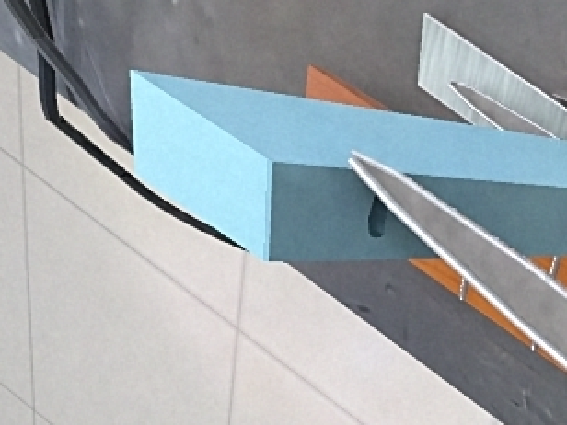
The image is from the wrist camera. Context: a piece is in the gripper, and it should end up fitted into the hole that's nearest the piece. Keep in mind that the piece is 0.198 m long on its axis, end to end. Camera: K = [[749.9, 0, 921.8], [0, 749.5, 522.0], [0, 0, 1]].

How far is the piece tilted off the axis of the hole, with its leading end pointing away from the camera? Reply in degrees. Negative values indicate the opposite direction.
8

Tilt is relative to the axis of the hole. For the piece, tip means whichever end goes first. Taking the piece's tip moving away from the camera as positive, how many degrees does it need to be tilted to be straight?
-8°
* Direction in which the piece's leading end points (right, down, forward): [-0.76, -0.59, 0.26]
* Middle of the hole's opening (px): (377, 214)
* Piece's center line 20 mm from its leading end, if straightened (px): (450, 219)
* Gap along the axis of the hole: 0.9 mm

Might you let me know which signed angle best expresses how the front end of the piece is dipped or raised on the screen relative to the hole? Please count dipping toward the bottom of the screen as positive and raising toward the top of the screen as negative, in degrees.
-5°

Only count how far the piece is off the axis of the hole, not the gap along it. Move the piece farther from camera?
Yes

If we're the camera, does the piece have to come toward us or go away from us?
away from us
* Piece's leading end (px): (353, 158)
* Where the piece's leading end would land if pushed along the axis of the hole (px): (349, 155)
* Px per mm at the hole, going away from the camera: 5.6
